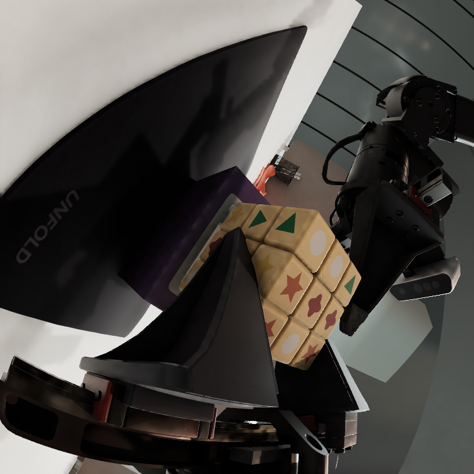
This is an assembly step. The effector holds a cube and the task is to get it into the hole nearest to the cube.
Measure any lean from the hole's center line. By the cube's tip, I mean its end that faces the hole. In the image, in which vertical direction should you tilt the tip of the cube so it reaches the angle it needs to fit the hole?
Down

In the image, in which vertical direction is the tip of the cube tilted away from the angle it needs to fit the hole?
Up

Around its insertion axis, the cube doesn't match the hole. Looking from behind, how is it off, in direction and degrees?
Counter-clockwise by 3°

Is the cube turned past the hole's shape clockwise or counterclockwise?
counterclockwise

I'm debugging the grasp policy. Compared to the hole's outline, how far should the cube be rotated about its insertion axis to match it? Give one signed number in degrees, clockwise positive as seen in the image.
3°

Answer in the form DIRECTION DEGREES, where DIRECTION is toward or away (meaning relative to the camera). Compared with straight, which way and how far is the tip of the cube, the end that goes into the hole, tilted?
away 2

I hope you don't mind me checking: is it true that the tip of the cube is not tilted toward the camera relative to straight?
Yes

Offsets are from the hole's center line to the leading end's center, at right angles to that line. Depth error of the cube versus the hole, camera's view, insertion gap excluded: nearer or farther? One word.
nearer

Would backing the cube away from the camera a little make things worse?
No

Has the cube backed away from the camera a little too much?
No
